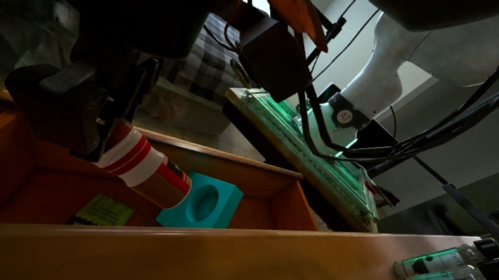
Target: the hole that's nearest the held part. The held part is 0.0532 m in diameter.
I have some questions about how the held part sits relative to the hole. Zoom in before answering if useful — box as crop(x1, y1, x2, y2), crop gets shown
crop(50, 70, 260, 280)
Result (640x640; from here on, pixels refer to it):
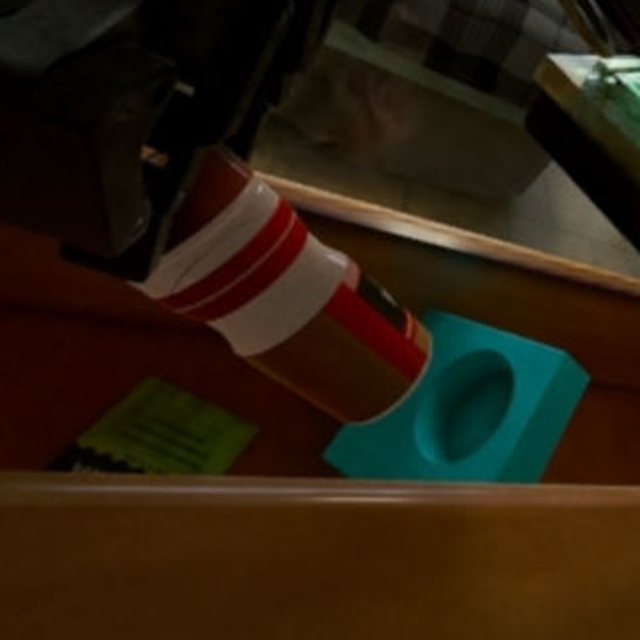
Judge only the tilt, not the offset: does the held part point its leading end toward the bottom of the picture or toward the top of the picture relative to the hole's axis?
Down
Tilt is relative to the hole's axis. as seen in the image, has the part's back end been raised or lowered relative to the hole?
it's been raised.
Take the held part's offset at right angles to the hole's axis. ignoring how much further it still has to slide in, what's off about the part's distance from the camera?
it's too far
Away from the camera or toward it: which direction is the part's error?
Away from the camera.
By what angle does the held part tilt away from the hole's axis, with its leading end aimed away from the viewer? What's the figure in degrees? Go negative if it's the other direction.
-1
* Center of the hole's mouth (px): (463, 402)
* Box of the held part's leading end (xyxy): [342, 329, 433, 425]
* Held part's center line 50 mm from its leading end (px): (311, 315)
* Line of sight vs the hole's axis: 46 degrees
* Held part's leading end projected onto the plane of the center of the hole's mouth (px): (423, 397)
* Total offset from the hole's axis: 2.81 cm
